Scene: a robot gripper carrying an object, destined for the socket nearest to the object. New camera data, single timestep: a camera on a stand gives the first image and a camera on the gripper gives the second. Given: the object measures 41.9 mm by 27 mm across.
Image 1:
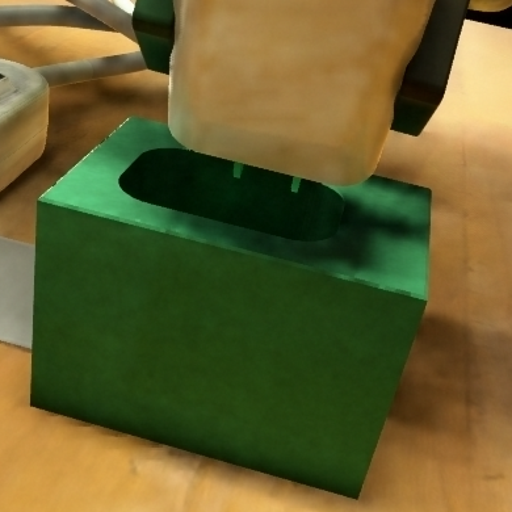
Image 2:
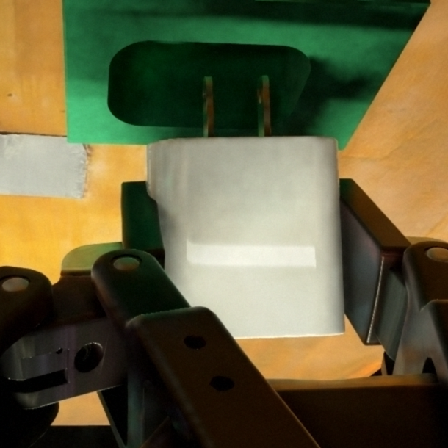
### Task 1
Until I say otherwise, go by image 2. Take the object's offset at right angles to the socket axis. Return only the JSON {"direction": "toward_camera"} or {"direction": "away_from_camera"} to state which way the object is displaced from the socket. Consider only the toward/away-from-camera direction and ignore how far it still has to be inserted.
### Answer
{"direction": "toward_camera"}
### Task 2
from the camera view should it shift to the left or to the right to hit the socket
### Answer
to the left
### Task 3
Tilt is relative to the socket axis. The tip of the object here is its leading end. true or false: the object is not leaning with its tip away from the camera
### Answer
true
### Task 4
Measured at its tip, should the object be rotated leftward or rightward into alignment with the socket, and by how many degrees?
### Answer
Leftward, 3°
